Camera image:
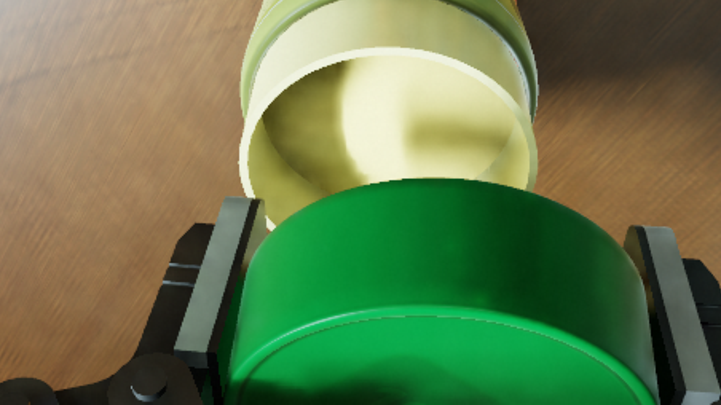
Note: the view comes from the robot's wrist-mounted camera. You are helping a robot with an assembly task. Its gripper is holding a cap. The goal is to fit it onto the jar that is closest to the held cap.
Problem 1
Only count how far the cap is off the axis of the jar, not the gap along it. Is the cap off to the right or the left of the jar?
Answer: It's off to the right.
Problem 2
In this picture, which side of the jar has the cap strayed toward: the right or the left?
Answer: It has strayed toward the right.
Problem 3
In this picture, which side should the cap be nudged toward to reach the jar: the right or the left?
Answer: It should be nudged toward the left.
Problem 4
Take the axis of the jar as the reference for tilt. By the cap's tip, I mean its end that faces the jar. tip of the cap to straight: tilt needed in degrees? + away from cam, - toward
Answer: +5°
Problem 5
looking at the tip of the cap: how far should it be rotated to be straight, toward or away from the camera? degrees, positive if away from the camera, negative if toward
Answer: +5°
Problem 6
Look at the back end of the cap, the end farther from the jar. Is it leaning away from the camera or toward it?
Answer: Away
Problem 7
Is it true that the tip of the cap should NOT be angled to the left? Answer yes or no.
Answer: no
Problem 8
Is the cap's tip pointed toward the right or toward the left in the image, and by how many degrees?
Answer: Toward the right, 4°
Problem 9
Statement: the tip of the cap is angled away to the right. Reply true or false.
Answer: true
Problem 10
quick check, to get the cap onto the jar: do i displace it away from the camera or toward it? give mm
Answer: toward the camera, 0.9 mm
